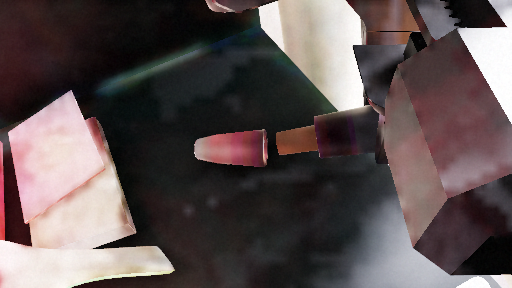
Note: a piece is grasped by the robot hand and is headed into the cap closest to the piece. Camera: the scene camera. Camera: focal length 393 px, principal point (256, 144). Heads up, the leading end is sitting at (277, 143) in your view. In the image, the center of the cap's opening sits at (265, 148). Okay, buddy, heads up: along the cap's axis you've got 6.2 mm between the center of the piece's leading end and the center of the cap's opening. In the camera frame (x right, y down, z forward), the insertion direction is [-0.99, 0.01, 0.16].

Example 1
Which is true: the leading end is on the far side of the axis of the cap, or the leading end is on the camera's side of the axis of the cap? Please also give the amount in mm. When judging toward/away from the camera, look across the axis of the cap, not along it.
Can't tell exactly from this view: probably between 11.0 mm to the camera's side and 5.0 mm to the far side. I'd look again from closer, or from another side.
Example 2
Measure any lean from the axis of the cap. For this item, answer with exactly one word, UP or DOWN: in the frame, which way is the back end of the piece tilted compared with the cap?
UP
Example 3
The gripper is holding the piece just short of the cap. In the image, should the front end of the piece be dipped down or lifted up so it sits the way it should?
up
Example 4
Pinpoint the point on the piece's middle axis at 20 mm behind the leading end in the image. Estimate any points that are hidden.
(318, 137)
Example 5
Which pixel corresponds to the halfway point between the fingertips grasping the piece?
(383, 142)
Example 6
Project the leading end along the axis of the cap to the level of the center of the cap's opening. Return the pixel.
(265, 143)
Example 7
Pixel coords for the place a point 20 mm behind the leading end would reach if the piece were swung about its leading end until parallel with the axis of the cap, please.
(318, 143)
